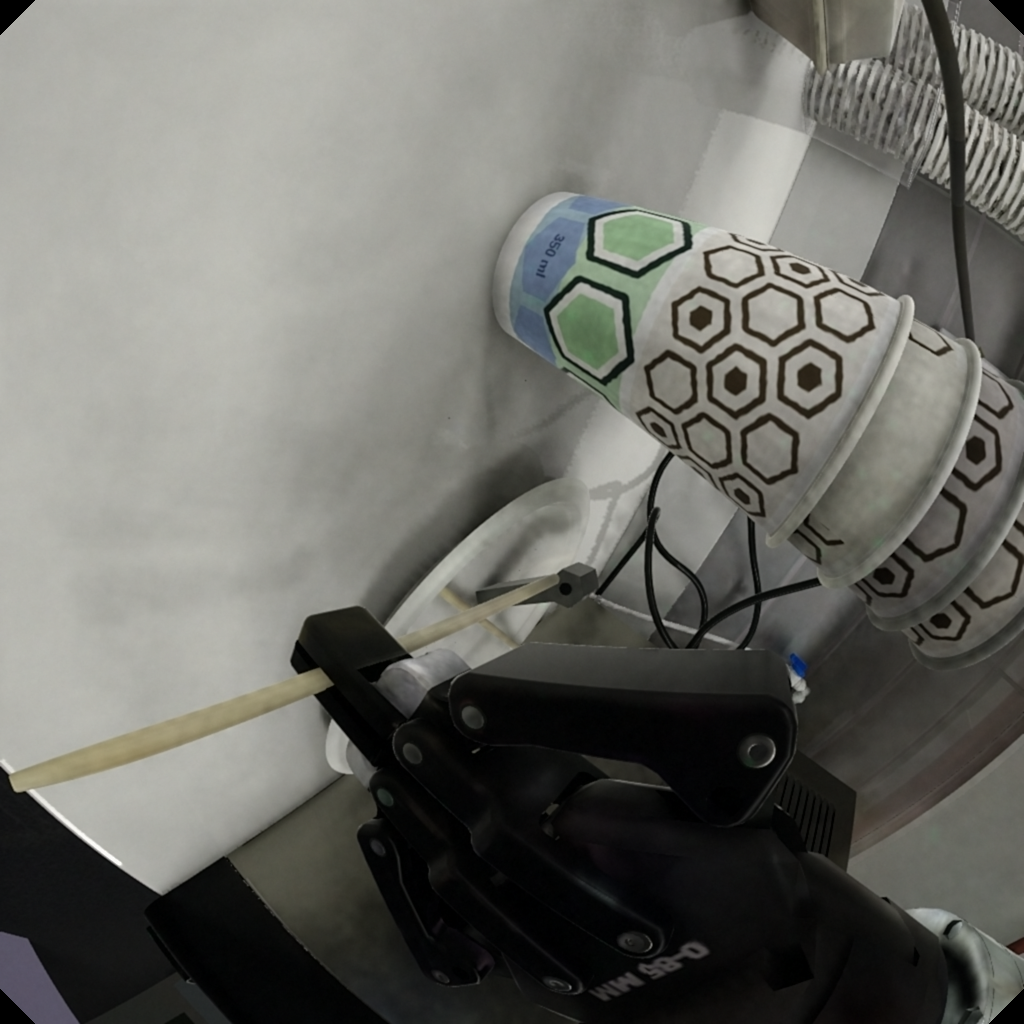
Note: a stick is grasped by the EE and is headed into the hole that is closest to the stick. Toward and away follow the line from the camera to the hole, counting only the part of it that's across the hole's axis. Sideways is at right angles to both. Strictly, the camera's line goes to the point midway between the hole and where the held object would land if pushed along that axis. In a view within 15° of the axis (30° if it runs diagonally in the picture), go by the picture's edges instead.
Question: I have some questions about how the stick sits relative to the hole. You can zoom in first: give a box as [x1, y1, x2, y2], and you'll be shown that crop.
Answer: [510, 520, 610, 620]
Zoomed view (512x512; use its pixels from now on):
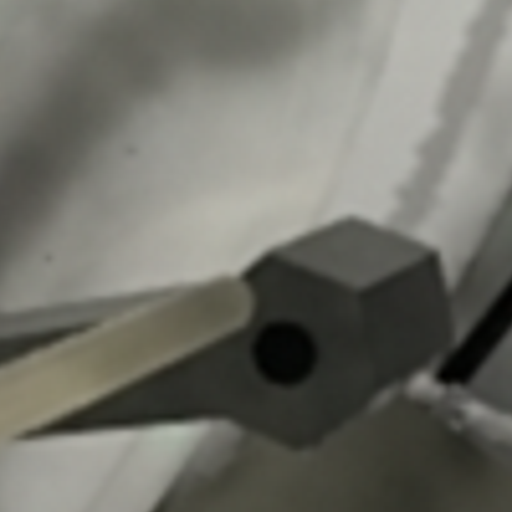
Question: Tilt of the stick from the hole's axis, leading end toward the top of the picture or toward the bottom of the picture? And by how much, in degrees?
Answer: Up, 0.4°
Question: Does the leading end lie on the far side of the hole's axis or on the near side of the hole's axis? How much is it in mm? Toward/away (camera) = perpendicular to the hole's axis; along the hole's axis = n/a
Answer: Near side, 9.4 mm
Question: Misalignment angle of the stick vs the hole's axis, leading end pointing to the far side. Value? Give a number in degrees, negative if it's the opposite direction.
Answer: -0.4
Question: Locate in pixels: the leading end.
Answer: (228, 301)
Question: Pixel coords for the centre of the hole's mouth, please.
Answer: (284, 353)
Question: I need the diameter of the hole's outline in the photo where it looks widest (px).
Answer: 68 px
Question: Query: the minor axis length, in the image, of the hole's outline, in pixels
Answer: 63 px
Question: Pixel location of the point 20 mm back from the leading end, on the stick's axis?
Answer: (143, 340)
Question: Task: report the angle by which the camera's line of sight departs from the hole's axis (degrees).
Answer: 23.6°
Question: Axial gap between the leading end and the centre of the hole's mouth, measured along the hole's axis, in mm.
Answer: 28.1 mm
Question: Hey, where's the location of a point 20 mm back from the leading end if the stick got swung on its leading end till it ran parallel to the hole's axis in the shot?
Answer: (143, 338)
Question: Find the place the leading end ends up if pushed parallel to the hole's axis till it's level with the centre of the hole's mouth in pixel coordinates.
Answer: (327, 256)
